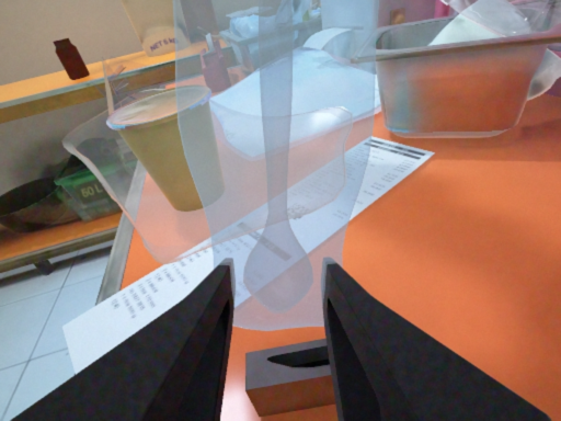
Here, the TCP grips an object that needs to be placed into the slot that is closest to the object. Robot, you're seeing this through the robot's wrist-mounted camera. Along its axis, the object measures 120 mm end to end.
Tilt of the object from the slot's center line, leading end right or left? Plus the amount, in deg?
left, 11 degrees
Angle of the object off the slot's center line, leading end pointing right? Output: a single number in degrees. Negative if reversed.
-11
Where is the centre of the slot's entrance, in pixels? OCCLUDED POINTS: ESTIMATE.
(321, 355)
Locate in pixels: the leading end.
(278, 325)
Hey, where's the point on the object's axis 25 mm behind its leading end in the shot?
(278, 281)
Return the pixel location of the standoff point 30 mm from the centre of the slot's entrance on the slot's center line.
(313, 316)
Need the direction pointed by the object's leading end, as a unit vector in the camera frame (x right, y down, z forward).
[0.00, 0.83, 0.56]
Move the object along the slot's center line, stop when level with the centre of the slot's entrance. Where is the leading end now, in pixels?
(291, 364)
